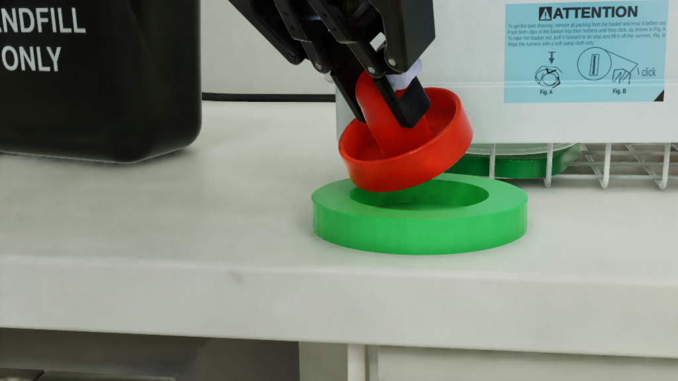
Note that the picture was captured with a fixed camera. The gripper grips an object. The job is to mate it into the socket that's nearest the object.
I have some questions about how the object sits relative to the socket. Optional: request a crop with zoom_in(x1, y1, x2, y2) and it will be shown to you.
zoom_in(260, 40, 570, 350)
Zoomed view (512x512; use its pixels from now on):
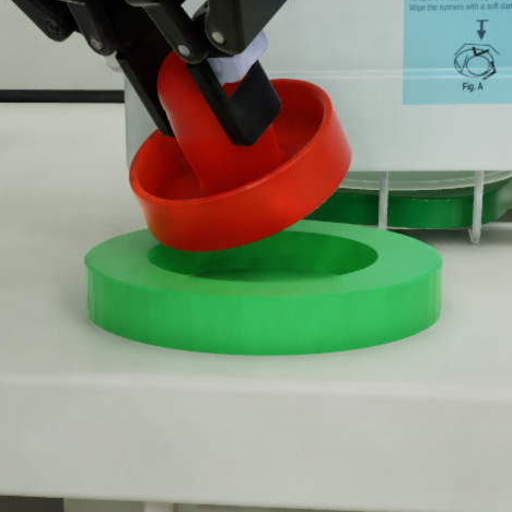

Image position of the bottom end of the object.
(249, 187)

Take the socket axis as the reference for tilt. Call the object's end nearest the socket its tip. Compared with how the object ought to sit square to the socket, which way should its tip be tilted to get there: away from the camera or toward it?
Toward it

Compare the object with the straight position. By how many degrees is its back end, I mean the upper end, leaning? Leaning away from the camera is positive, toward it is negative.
-21°

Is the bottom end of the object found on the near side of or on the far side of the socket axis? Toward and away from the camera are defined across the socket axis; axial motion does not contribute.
far side

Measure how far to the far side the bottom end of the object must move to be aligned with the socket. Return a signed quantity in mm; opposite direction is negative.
-16.2

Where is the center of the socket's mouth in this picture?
(261, 254)

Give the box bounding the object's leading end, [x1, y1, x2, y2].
[148, 124, 353, 254]

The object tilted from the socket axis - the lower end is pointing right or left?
right

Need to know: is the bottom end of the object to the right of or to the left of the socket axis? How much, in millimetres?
left, 4.3 mm

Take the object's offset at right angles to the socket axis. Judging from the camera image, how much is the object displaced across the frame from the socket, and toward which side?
4.3 mm toward the left

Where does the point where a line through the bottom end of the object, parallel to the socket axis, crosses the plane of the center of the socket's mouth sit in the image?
(249, 243)

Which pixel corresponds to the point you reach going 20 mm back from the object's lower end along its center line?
(228, 139)

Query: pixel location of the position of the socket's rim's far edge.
(261, 230)

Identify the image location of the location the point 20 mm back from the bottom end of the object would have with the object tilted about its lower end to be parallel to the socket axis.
(249, 129)

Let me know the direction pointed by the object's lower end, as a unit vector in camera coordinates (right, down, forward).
[0.38, 0.78, 0.49]

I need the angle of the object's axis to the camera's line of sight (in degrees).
61°

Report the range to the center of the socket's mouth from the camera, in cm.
53.4 cm
